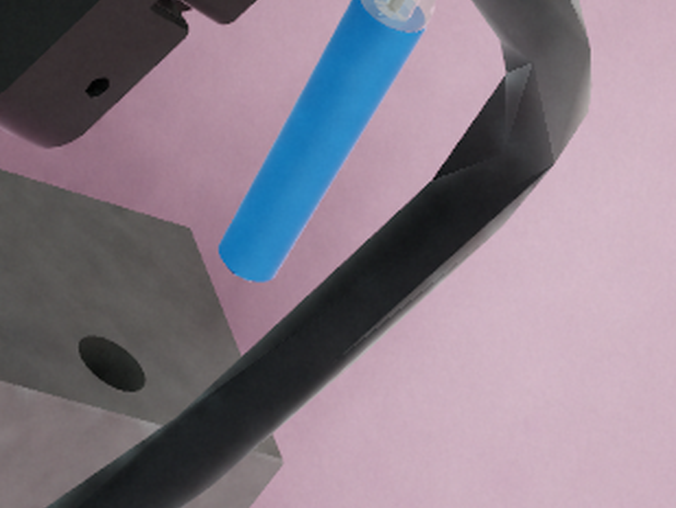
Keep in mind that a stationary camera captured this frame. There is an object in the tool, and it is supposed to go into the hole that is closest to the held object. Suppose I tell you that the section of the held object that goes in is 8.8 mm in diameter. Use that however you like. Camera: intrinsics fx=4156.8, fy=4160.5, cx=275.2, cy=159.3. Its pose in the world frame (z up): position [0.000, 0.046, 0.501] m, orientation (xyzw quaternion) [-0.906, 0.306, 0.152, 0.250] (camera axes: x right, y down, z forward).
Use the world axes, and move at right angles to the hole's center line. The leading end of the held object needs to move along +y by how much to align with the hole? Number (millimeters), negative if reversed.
5.9

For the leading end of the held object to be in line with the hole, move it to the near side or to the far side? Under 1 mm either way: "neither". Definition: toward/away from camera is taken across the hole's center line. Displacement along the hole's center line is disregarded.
far side

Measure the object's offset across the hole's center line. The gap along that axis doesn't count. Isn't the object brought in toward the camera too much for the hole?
Yes

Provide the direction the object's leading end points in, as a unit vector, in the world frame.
[-0.85, -0.01, -0.53]

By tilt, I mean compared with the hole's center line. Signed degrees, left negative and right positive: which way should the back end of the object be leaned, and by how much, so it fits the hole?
+6°

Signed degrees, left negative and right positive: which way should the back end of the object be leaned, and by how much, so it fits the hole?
+6°

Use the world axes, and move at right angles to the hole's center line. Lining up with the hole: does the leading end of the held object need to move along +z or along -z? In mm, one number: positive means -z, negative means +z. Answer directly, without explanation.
-1.6

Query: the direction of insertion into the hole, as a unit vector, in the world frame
[-0.92, 0.00, -0.40]

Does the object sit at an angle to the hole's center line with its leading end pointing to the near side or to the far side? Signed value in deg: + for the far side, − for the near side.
7

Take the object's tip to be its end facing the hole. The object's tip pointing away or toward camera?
away

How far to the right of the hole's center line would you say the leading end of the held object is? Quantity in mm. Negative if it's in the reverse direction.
5.7

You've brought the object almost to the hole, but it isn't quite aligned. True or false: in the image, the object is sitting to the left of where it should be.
False
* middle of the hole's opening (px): (112, 363)
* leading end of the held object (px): (244, 264)
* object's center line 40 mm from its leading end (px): (388, 14)
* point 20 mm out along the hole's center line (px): (197, 248)
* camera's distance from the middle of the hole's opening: 51.3 cm
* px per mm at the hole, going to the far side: 4.0
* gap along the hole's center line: 23.2 mm
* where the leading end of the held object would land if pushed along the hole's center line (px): (144, 398)
